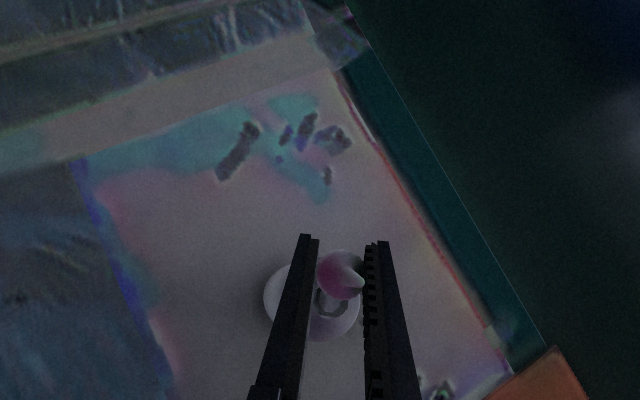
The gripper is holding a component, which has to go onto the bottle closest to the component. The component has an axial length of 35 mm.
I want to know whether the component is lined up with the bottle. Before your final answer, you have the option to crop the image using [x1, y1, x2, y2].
[280, 190, 410, 320]
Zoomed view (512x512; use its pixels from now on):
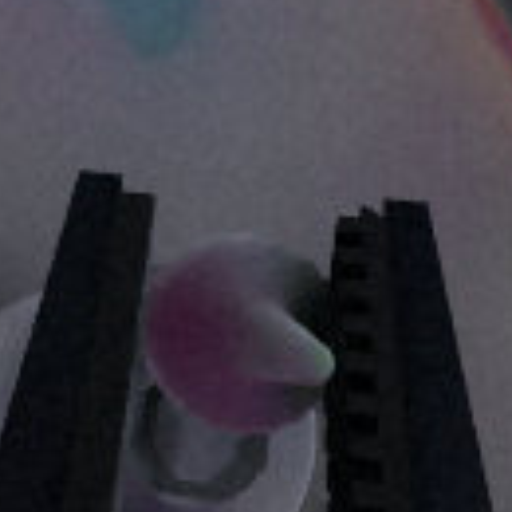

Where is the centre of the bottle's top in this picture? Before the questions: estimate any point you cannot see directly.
(205, 429)

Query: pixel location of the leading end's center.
(228, 326)

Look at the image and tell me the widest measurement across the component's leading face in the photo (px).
190 px

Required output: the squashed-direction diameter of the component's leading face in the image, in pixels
181 px

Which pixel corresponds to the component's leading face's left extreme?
(135, 325)

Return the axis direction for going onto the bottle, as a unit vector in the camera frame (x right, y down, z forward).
[-0.18, 0.26, 0.95]

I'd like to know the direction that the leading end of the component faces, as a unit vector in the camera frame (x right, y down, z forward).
[-0.10, 0.14, 0.99]

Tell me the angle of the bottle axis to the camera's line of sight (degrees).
12 degrees

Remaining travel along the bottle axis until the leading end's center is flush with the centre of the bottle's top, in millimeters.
Can't tell exactly from nearly end-on: probably 1 to 15 mm. A look from the side would help.

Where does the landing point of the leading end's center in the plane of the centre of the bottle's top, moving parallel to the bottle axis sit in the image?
(220, 329)

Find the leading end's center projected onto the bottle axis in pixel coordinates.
(213, 429)

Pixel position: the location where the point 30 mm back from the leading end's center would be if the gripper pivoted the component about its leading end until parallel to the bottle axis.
(326, 295)

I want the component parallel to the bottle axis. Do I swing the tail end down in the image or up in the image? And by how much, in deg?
up, 8 degrees

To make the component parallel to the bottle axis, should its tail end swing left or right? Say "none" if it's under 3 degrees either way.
right

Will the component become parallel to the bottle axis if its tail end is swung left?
no

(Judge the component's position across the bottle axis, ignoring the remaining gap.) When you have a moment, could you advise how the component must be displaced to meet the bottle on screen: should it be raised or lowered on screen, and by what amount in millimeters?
Lowered, 8.9 mm
